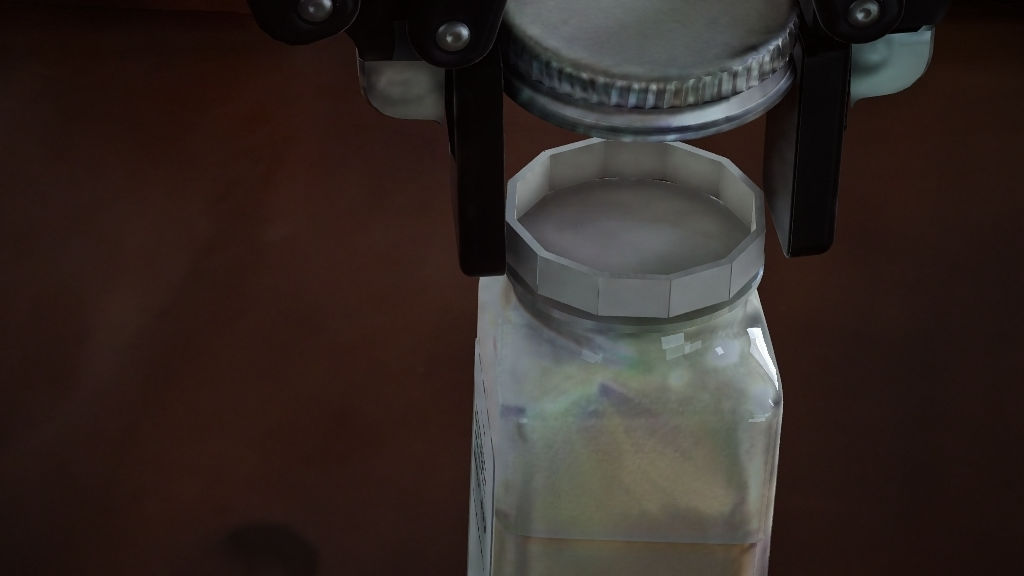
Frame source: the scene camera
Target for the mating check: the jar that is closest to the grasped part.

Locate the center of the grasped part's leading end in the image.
(641, 51)

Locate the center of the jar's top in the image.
(635, 205)

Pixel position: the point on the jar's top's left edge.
(503, 198)

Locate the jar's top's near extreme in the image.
(631, 280)

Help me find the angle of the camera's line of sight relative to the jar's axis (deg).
57°

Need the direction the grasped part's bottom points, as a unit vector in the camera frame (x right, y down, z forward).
[-0.02, 0.77, 0.63]

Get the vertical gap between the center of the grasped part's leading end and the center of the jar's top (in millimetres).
25.9 mm

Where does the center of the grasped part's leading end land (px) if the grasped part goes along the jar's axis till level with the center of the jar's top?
(633, 205)

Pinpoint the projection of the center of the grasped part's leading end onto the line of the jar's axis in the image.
(643, 50)

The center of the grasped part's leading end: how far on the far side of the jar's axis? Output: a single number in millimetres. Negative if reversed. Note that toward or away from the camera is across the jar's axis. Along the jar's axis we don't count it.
-0.2

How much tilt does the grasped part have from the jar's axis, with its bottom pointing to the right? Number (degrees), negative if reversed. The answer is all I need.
0

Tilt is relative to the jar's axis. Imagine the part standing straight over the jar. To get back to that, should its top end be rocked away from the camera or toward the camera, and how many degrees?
Away from the camera, 4 degrees.

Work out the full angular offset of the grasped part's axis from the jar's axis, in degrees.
4°
